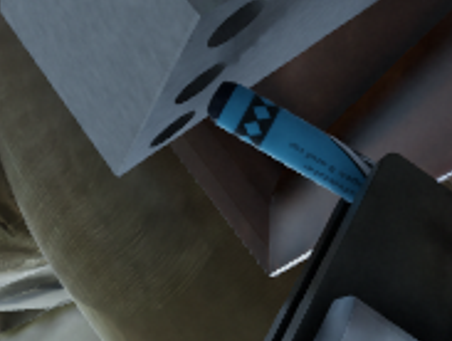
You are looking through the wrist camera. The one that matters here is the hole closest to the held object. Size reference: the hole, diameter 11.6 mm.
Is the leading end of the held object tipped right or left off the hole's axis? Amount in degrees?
Left, 21°
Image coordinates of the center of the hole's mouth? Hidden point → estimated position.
x=200, y=83
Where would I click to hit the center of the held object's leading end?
x=212, y=94
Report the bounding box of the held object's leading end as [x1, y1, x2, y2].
[202, 77, 222, 112]
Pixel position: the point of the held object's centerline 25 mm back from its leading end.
x=334, y=165
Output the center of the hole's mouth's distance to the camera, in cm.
10.9 cm
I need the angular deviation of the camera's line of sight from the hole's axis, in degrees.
78°
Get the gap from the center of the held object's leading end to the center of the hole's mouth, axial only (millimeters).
2.5 mm
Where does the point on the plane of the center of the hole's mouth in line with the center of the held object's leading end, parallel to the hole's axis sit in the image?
x=204, y=84
